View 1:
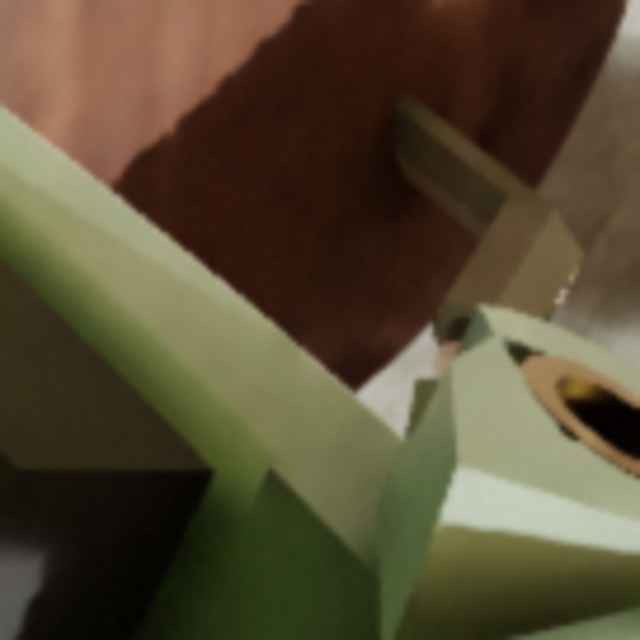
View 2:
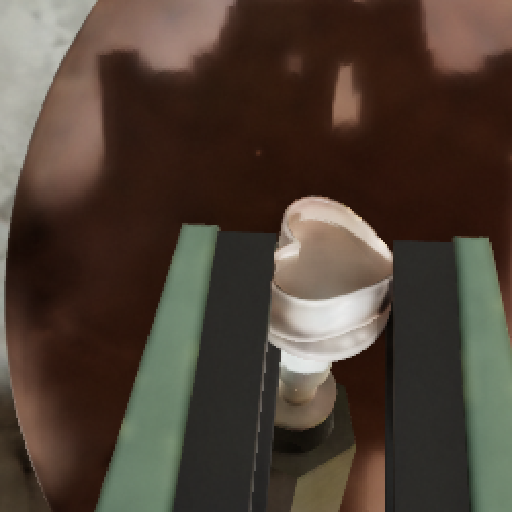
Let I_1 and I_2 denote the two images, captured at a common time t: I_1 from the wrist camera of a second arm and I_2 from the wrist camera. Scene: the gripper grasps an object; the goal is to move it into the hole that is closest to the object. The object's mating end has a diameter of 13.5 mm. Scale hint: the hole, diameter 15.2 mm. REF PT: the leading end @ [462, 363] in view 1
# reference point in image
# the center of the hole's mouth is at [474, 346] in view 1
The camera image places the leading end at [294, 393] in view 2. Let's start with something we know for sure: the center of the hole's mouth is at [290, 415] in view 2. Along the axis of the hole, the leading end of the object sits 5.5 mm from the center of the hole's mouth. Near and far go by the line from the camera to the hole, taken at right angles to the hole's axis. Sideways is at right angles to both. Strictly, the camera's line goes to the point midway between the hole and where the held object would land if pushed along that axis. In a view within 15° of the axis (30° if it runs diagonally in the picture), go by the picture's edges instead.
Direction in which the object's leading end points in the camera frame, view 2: [-0.16, 0.67, 0.73]
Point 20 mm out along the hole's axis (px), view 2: [307, 330]
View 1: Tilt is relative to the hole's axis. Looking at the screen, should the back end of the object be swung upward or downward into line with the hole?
upward
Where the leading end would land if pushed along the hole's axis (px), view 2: [290, 414]
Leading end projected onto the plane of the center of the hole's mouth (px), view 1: [474, 345]
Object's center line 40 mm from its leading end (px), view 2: [328, 259]
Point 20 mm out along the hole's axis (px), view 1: [431, 412]
